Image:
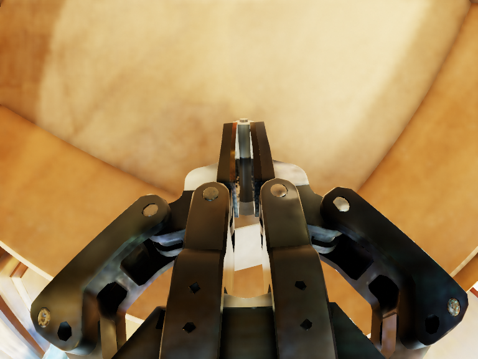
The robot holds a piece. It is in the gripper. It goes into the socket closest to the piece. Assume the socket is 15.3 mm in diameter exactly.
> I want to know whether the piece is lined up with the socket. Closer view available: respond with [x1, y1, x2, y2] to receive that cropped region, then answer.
[200, 120, 310, 230]
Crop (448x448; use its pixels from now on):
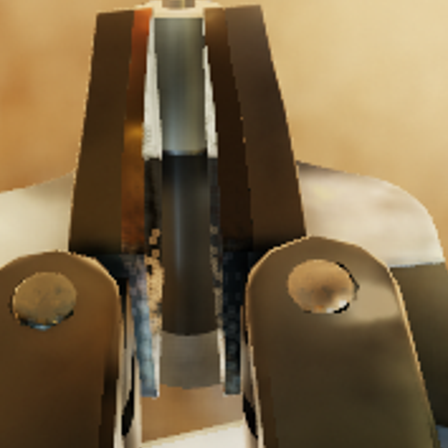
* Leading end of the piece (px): [189, 319]
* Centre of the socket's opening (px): [193, 353]
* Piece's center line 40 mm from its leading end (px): [180, 28]
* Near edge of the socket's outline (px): [195, 389]
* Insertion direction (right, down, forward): [0.05, 0.87, 0.49]
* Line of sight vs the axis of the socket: 54°
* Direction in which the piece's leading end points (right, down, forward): [0.04, 0.87, 0.48]
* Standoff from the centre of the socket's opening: 4 mm
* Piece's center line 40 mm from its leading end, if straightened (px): [176, 29]
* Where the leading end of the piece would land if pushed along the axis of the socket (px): [190, 342]
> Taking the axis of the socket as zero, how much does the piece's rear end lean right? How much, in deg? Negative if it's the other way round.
1
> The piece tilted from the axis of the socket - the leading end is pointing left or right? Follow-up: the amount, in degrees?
Left, 1°
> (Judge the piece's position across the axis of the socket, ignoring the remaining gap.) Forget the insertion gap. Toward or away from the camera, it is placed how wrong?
Too far away from the camera
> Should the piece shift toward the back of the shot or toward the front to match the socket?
Toward the front
